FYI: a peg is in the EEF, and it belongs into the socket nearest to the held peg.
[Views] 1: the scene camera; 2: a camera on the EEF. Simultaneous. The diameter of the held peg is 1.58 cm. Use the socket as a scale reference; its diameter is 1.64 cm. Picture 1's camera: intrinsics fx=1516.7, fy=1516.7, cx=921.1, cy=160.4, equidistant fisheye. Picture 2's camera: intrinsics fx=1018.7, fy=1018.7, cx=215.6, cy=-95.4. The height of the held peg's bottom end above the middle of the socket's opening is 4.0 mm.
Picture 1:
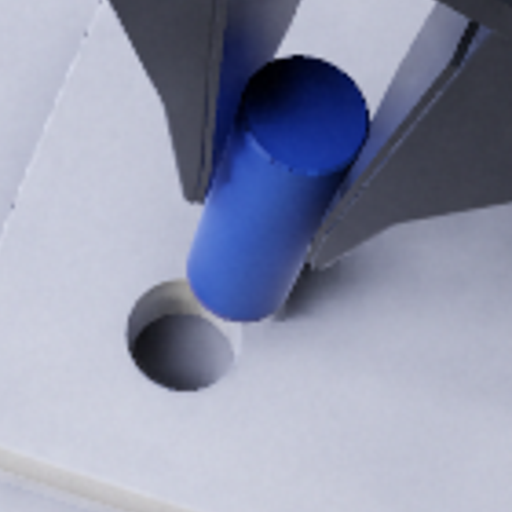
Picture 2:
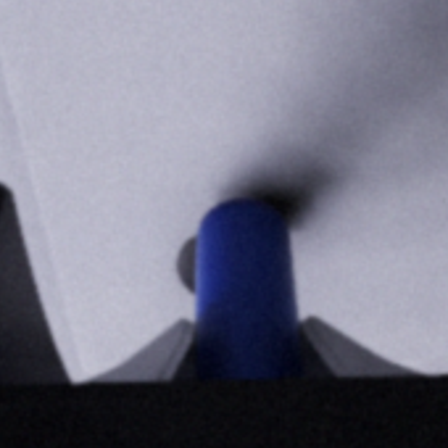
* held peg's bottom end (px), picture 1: (239, 272)
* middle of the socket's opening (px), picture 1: (183, 334)
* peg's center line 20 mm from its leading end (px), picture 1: (262, 215)
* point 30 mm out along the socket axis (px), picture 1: (188, 252)
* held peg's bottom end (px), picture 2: (243, 235)
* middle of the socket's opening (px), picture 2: (223, 267)
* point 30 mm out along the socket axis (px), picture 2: (208, 407)
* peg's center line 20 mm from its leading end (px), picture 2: (246, 319)
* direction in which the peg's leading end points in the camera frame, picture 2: [0.00, -0.33, 0.94]
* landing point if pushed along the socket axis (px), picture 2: (244, 219)
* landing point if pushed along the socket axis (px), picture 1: (237, 282)

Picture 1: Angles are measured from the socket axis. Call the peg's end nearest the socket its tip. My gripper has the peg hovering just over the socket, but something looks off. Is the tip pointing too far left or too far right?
Too far left.

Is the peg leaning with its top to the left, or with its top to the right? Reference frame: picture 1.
Top to the right

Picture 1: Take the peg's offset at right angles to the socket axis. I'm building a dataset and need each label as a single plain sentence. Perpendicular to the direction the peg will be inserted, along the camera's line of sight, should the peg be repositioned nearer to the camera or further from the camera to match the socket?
It should be repositioned nearer to the camera.

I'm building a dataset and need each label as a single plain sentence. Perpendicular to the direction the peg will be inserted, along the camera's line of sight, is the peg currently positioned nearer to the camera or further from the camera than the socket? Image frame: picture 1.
It is positioned further from the camera.
